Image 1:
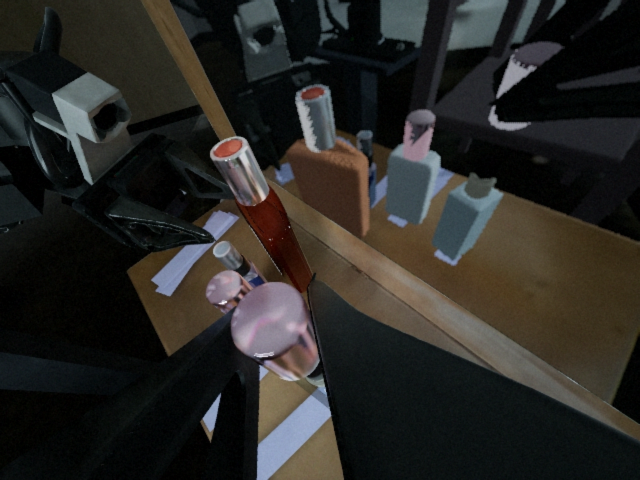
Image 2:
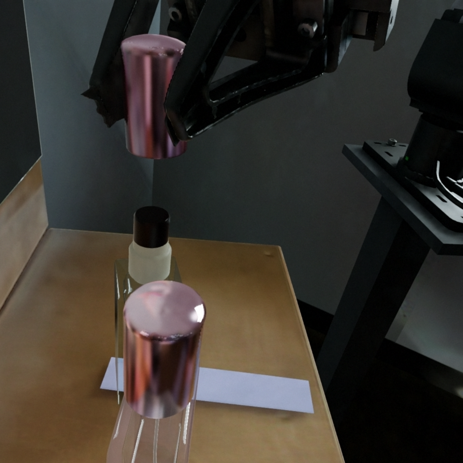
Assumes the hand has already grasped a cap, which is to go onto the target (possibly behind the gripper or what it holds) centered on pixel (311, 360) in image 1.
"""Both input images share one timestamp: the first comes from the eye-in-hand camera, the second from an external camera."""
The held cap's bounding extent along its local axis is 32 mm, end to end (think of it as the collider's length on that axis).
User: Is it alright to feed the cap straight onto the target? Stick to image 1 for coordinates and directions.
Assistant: No. Tilt the cap's tail end 3° left and 3° toward the bottom of the picture, pivoting on its leading end. Then slide it straight on.
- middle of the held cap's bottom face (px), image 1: (294, 348)
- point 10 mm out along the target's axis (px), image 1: (306, 356)
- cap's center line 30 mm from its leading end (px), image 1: (267, 315)
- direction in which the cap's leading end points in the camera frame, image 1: [0.13, 0.61, 0.78]
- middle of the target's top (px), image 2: (152, 214)
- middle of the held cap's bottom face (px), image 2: (157, 147)
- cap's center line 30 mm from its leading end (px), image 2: (155, 44)
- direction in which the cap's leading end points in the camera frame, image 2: [-0.08, 0.83, 0.55]
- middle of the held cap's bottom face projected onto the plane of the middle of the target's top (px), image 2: (153, 215)
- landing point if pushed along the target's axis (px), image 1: (309, 360)
